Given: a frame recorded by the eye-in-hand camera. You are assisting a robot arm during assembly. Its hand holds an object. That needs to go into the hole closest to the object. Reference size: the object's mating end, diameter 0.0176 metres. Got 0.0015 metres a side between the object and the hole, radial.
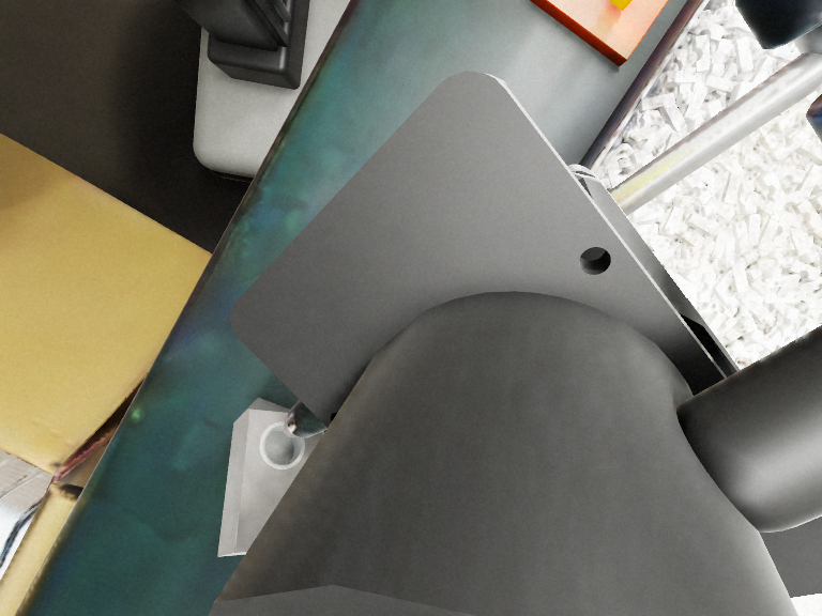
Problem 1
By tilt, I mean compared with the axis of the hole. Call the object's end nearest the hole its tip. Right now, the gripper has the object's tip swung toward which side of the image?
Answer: Left
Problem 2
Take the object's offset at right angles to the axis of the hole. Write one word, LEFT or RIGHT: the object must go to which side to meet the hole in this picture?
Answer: LEFT
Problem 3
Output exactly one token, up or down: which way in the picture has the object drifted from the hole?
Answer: up
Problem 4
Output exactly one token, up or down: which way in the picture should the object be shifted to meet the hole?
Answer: down
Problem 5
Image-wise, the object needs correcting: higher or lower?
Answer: Lower
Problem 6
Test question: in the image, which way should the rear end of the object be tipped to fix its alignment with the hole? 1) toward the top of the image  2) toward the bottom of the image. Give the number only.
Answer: 2
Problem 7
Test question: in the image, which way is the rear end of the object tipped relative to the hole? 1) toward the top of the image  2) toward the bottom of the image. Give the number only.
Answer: 1
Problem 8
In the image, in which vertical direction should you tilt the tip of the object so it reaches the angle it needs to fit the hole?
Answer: Up
